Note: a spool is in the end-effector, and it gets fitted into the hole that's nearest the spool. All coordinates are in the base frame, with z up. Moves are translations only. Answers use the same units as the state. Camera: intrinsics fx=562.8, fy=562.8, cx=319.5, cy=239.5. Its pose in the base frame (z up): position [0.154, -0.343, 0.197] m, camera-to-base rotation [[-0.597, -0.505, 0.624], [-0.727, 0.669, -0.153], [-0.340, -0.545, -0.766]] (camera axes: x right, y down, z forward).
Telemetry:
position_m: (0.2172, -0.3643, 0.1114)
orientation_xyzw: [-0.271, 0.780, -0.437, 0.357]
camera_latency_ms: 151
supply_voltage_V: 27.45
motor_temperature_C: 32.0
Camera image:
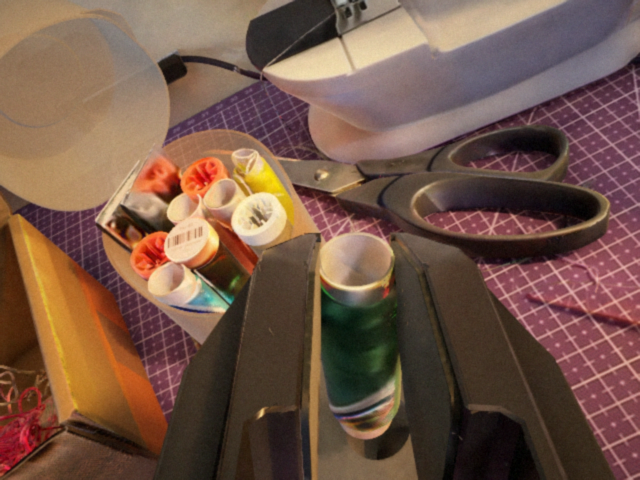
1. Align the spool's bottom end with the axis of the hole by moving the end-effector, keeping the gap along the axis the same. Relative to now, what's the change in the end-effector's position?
(0.0023, -0.0004, 0.0000)

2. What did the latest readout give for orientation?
[-0.271, 0.780, -0.437, 0.357]

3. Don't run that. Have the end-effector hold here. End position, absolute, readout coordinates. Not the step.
(0.2172, -0.3643, 0.1114)
